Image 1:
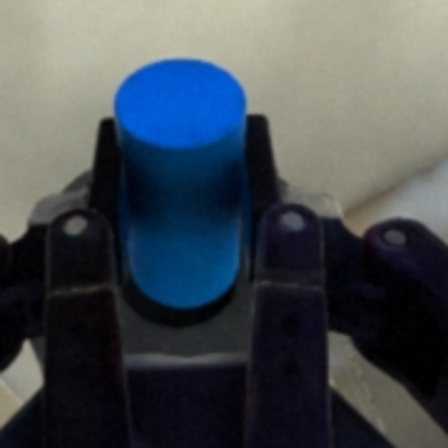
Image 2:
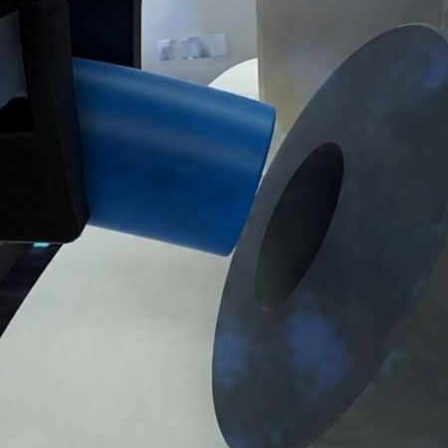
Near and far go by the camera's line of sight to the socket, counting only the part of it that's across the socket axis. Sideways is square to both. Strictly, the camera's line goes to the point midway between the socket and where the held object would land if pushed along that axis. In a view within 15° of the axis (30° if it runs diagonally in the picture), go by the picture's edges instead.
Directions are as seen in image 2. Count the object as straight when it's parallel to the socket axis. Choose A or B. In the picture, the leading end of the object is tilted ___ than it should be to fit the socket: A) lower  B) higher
B
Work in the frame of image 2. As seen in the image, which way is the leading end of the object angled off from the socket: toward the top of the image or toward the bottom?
top
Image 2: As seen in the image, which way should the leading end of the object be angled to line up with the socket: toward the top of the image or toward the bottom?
bottom
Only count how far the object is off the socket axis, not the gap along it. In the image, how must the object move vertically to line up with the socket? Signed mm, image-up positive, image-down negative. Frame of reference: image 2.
-4 mm
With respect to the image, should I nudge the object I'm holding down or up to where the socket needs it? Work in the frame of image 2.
down
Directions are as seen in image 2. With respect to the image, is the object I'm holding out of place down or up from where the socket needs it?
up
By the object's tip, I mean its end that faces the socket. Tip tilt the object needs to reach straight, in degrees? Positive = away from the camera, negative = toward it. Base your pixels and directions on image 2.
+3°
